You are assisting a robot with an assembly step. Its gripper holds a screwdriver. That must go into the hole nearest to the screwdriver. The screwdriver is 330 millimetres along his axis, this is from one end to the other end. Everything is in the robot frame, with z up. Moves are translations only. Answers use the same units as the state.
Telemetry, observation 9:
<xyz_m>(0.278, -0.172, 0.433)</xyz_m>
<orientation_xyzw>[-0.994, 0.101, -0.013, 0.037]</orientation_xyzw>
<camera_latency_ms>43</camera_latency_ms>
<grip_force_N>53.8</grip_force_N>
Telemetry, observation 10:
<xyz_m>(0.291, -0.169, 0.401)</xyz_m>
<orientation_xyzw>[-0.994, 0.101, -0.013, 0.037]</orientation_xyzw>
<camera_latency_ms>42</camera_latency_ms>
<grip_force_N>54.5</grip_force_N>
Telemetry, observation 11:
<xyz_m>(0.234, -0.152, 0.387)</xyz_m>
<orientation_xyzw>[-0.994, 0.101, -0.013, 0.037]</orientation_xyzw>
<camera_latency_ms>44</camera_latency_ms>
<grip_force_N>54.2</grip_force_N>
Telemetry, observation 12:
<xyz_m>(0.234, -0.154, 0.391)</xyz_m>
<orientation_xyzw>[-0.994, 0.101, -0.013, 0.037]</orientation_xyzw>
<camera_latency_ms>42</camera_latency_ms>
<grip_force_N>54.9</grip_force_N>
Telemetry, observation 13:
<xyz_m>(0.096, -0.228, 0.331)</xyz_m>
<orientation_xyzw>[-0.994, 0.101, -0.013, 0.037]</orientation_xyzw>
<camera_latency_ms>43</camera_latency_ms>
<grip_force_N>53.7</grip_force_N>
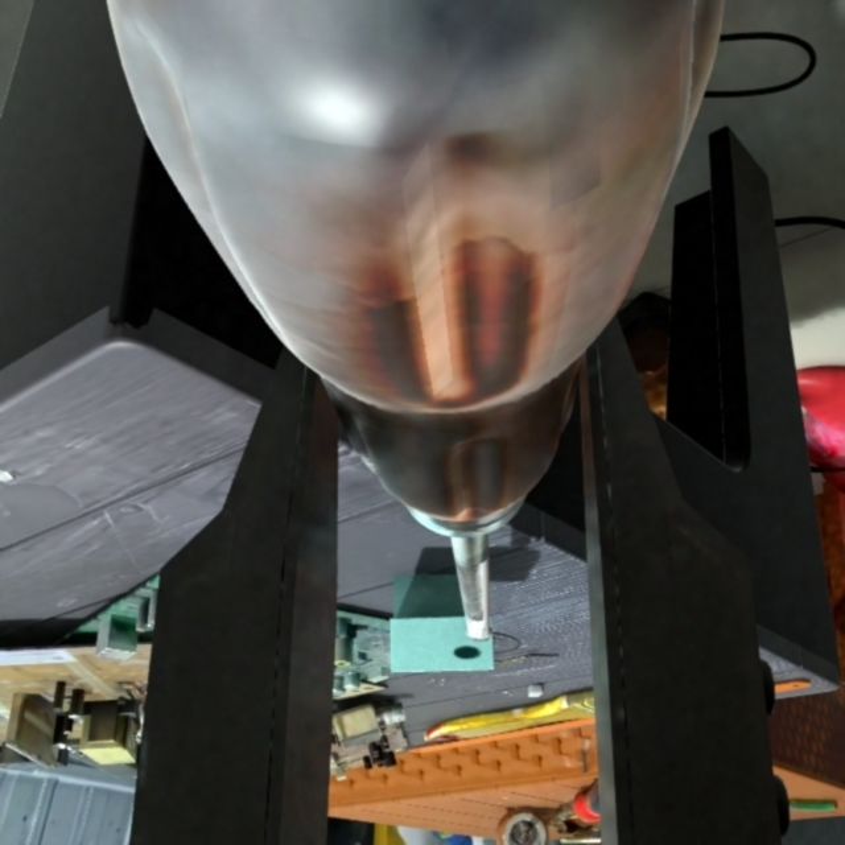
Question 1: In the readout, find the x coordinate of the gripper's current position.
0.096 m
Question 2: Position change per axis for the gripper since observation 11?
(-0.138, -0.076, -0.056)
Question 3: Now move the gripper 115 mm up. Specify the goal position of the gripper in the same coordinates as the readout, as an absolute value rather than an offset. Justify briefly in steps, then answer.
Now at (0.096, -0.228, 0.331)
Move by (0.000, 0.000, 0.115)
x: 0.096 + 0.000 = 0.096
y: -0.228 + 0.000 = -0.228
z: 0.331 + 0.115 = 0.446
Answer: (0.096, -0.228, 0.446)
